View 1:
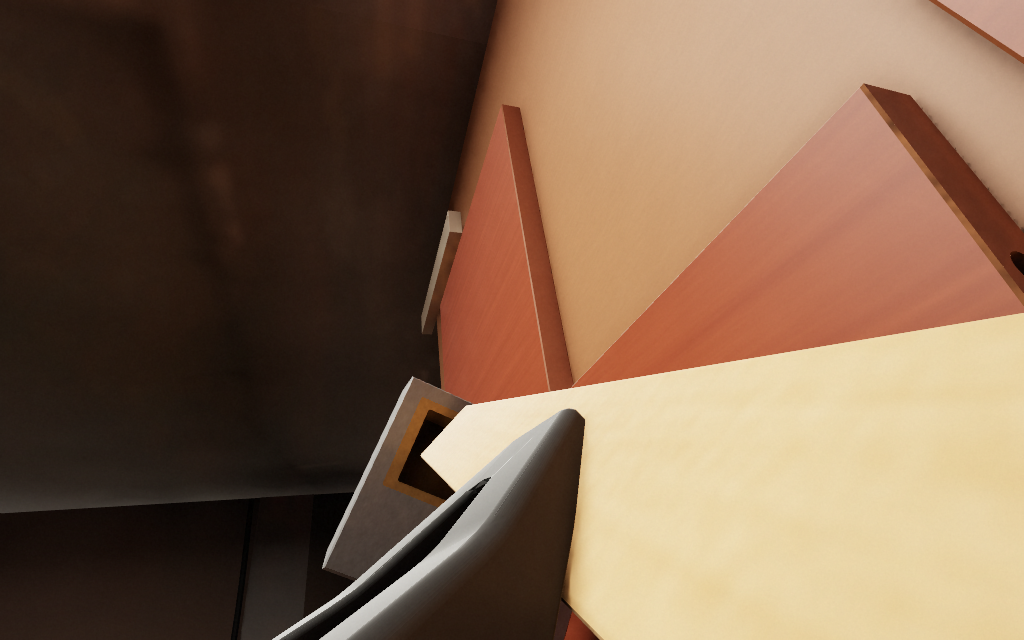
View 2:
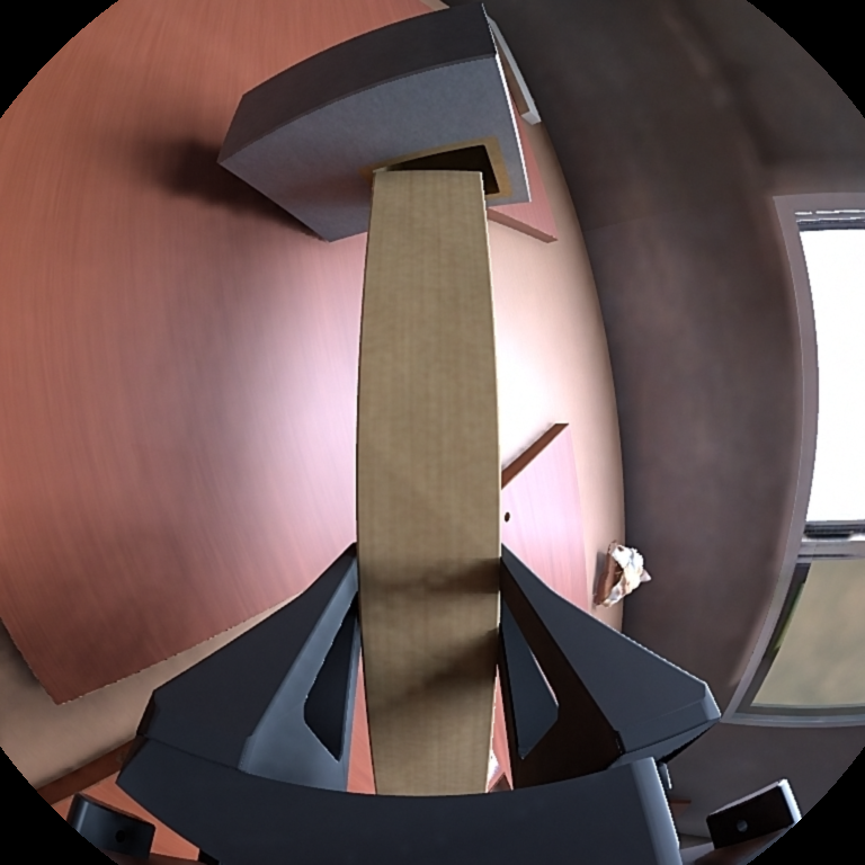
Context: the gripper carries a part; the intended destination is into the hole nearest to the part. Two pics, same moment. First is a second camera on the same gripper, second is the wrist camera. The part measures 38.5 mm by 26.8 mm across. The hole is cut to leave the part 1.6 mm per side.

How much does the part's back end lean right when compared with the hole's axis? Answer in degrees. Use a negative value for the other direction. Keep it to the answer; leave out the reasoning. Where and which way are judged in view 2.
-0.7
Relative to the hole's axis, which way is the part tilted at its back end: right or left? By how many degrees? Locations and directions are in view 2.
0.7° left
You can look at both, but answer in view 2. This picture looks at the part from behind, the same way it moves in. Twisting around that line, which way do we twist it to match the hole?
Counterclockwise.
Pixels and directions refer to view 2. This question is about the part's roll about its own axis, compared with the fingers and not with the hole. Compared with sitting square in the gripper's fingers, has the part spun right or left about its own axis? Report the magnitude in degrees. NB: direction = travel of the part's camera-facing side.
0.9° left
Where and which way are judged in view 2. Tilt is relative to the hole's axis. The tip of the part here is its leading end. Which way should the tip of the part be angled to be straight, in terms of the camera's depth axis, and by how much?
Toward the camera, 5.8°
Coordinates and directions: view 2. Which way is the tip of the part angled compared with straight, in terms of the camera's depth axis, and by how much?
Away from the camera, 5.8°
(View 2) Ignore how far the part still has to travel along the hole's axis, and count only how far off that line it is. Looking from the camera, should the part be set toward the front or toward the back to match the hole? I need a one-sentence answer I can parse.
It should be set toward the front.
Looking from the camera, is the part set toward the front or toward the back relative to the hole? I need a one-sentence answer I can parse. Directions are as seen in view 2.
It is set toward the back.
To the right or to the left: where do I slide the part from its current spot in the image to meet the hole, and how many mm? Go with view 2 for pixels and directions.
To the right, 4.5 mm
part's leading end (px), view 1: (477, 462)
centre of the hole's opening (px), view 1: (460, 463)
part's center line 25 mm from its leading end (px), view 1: (490, 468)
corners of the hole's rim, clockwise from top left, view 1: (429, 408), (518, 448), (493, 519), (397, 480)
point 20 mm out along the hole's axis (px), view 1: (471, 463)
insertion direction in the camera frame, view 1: [-0.30, 0.27, 0.91]
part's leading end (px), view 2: (427, 193)
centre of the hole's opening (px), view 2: (439, 180)
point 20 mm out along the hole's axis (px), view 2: (440, 220)
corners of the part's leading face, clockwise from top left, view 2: (373, 171), (481, 171), (474, 215), (381, 216)
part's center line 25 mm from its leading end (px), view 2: (427, 242)
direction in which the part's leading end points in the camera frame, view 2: [-0.01, -0.99, 0.12]
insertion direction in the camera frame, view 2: [-0.02, -1.00, 0.02]
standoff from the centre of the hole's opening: 3.6 mm
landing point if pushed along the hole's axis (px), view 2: (427, 186)
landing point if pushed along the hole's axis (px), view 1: (475, 462)
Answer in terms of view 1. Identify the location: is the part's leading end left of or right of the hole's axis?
right
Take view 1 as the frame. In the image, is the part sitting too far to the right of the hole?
Yes
